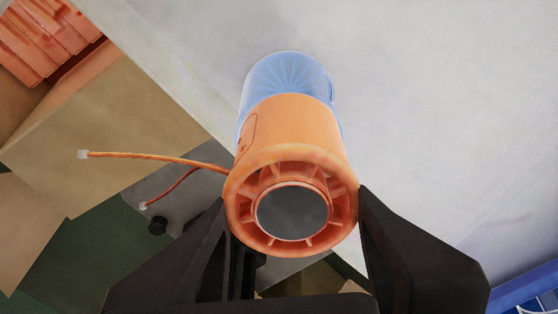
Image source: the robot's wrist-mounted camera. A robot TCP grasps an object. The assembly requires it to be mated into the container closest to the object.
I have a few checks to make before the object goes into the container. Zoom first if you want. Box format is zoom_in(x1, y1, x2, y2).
zoom_in(160, 0, 420, 260)
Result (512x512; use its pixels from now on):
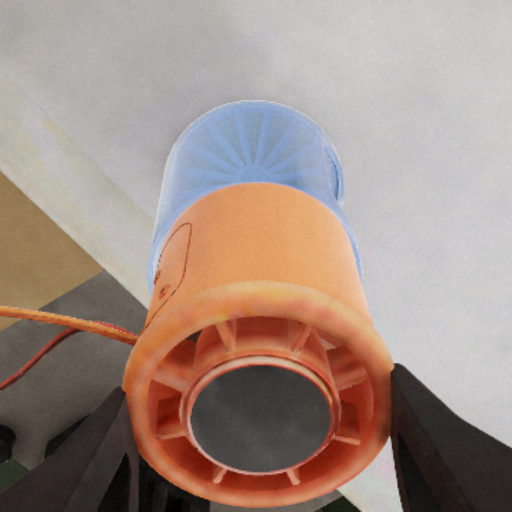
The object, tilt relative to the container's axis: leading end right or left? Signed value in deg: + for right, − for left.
0
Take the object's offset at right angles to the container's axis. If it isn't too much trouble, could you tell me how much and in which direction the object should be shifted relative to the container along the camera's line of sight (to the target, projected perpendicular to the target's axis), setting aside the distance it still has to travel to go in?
4.2 mm away from the camera
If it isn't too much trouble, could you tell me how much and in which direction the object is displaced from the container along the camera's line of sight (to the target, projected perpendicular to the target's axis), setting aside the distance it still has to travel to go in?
4.2 mm toward the camera
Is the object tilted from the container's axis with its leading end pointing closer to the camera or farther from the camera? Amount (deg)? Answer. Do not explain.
1 degree farther
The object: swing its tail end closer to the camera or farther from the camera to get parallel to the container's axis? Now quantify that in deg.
1 degree farther
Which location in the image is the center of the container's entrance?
(254, 278)
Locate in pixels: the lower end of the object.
(256, 268)
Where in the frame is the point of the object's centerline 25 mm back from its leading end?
(257, 325)
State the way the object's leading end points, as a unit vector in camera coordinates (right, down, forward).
[0.01, -0.56, 0.83]
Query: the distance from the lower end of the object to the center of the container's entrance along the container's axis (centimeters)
0.17
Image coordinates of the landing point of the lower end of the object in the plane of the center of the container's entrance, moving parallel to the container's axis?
(256, 265)
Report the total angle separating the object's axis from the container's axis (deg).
1
